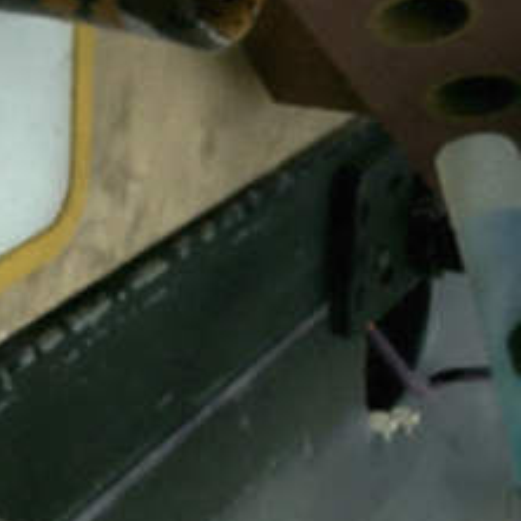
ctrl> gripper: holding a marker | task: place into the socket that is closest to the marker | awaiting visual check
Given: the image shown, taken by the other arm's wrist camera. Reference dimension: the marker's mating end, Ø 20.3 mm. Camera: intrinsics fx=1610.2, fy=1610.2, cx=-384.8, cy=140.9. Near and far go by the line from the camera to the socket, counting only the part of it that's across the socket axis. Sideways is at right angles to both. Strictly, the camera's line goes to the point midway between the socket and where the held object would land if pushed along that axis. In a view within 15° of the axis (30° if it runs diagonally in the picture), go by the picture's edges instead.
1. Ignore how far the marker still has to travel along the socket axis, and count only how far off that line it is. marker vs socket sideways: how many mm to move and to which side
2.5 mm, right

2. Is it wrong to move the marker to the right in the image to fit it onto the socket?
No

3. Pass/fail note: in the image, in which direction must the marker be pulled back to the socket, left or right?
Right

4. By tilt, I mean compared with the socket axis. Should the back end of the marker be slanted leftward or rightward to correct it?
It should be slanted leftward.
